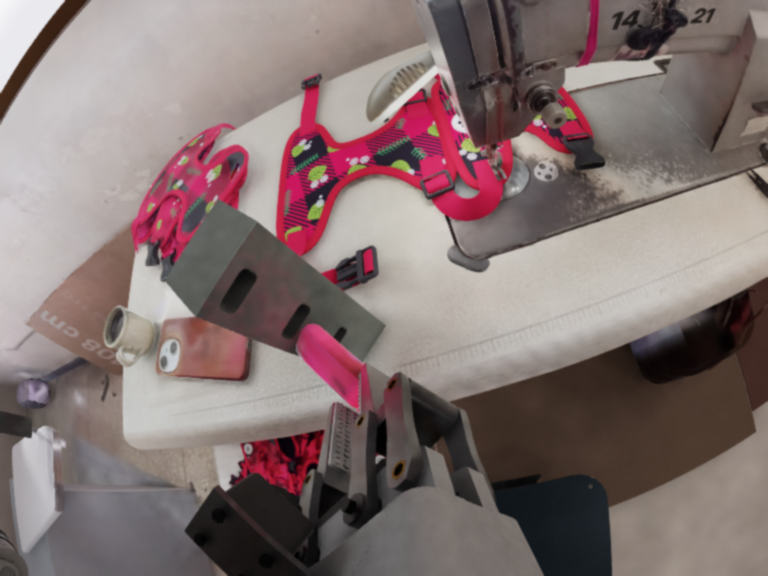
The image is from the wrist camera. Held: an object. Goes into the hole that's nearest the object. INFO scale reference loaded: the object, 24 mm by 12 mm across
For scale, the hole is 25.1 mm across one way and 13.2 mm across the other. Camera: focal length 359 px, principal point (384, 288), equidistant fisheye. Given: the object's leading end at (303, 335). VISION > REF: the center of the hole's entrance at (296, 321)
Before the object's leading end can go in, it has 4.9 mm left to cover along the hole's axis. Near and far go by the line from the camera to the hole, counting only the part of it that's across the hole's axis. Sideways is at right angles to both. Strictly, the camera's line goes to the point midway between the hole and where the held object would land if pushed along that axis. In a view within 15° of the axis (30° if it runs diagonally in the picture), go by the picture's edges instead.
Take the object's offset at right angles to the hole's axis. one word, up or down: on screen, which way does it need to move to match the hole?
up

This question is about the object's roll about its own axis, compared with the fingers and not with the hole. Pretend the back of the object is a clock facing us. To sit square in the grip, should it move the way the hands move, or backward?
It should move the way the hands move, 12°.

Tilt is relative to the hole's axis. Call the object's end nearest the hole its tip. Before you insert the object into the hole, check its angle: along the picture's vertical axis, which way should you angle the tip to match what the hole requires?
Down

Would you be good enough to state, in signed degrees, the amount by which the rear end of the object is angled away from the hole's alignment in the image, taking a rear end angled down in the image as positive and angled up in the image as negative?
+5°

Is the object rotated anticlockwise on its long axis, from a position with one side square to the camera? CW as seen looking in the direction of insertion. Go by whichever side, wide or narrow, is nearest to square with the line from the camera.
yes

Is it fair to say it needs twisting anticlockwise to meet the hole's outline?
No

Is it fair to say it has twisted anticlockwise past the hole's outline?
Yes

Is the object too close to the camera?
No.

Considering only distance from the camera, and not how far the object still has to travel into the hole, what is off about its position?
It is too far from the camera

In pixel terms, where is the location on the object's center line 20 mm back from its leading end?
(323, 353)

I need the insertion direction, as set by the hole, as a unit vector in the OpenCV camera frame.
[-0.77, -0.43, 0.46]

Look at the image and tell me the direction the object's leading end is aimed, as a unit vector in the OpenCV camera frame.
[-0.72, -0.50, 0.48]

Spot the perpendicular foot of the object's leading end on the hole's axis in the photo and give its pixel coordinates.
(301, 325)

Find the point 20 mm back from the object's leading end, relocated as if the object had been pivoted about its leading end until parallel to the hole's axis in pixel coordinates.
(324, 351)
